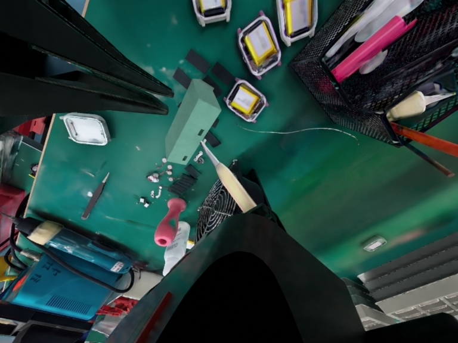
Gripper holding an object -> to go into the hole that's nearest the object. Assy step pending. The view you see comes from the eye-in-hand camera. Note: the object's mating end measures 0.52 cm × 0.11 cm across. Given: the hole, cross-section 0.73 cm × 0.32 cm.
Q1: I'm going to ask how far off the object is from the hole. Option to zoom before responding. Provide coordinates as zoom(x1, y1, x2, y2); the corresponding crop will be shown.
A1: zoom(140, 80, 240, 180)
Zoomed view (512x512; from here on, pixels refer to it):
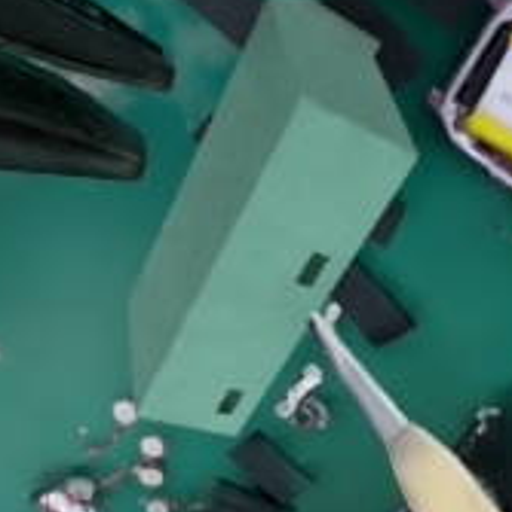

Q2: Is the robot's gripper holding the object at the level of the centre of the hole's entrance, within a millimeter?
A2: no

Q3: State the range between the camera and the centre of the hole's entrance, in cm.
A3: 14.2 cm

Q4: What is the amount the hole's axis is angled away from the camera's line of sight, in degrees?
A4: 39

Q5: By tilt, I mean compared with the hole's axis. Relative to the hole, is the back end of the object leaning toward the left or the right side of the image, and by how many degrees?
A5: Toward the right side, 17 degrees

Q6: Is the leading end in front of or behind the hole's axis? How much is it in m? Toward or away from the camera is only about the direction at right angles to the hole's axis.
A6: 0.0063 m behind

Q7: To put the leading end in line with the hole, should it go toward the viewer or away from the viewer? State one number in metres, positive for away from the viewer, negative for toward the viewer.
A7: -0.0063

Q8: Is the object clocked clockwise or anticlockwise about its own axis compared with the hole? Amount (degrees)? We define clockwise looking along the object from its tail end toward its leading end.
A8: Hard to tell from this view: somewhere between 29 degrees clockwise and 1 degree anticlockwise. I'd look again from closer, or from another side.

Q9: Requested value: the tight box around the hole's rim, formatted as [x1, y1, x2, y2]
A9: [294, 251, 330, 288]

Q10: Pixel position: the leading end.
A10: (311, 317)

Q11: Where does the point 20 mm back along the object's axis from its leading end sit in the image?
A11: (367, 392)

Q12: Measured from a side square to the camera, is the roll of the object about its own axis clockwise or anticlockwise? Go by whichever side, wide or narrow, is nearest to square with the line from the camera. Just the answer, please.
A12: anticlockwise

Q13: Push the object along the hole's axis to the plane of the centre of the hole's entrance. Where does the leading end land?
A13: (307, 300)

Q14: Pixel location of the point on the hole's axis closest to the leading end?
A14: (316, 287)

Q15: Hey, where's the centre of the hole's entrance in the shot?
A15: (312, 270)

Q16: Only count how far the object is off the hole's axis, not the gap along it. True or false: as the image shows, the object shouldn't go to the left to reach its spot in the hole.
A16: True

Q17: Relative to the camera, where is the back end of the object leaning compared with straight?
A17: Away from the camera

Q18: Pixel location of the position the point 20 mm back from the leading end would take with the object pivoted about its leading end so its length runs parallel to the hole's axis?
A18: (332, 398)
